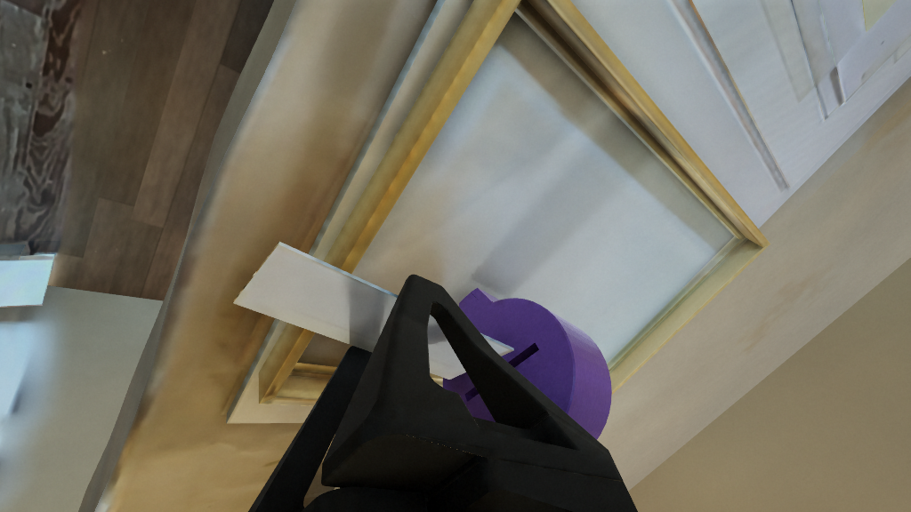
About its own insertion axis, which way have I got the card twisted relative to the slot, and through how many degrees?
Clockwise, through 17 degrees.

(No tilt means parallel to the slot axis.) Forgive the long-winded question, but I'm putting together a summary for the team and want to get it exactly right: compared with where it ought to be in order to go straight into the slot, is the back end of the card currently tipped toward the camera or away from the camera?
Away

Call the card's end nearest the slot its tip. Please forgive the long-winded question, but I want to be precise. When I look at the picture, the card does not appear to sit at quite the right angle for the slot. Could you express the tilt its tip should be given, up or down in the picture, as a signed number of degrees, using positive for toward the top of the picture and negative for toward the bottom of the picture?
+2°

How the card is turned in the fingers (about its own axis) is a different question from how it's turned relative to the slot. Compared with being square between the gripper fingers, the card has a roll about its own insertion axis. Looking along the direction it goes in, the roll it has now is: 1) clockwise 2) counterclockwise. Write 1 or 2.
1

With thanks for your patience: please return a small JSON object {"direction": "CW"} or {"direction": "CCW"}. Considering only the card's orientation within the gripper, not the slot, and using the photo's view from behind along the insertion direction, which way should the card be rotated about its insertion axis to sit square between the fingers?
{"direction": "CCW"}

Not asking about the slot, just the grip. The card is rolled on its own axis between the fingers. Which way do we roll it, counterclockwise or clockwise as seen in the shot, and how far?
Counterclockwise, 16°
